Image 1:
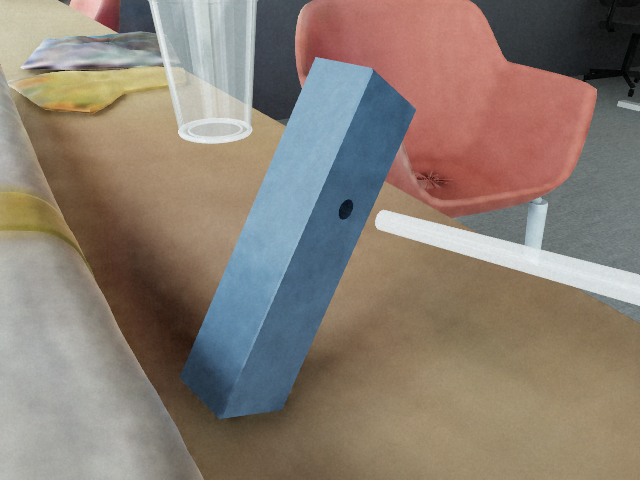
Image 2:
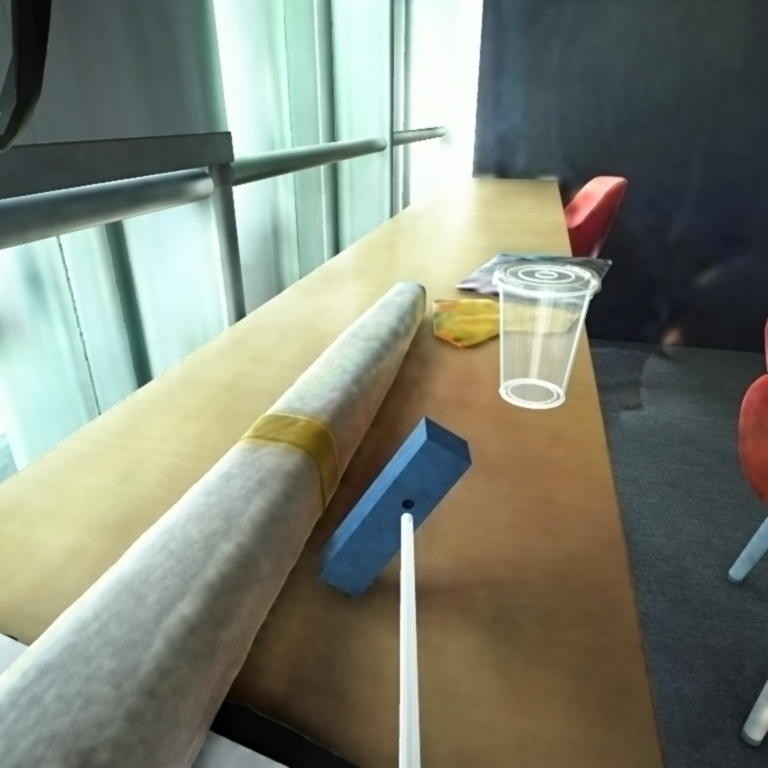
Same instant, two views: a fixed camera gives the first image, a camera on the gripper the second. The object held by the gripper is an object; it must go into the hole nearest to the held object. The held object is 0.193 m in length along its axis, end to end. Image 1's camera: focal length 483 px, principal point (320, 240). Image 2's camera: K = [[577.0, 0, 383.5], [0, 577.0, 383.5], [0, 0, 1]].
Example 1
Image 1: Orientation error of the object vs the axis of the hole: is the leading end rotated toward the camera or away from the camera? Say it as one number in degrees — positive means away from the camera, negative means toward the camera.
+5
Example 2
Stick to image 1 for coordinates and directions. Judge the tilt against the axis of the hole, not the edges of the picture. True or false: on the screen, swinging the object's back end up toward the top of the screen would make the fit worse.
True
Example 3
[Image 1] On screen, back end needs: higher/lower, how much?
Lower, 7°
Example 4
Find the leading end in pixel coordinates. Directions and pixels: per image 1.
(381, 220)
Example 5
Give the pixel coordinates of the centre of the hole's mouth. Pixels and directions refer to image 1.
(346, 209)
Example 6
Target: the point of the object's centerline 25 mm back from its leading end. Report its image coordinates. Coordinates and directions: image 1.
(459, 241)
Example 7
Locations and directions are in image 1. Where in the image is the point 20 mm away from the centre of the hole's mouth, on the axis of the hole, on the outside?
(397, 232)
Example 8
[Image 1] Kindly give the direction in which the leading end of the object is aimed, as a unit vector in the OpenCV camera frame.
[-0.69, -0.24, 0.68]
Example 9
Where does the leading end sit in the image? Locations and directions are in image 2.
(407, 518)
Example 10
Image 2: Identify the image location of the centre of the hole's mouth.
(408, 504)
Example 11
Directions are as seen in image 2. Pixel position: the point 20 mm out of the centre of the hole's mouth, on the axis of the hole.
(408, 528)
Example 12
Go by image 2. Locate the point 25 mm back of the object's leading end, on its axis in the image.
(407, 545)
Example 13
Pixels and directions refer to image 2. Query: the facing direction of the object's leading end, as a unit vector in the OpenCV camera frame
[0.03, -0.29, 0.96]
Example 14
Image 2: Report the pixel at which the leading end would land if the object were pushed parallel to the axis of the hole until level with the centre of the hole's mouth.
(406, 500)
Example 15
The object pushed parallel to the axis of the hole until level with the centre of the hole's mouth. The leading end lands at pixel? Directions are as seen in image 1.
(344, 203)
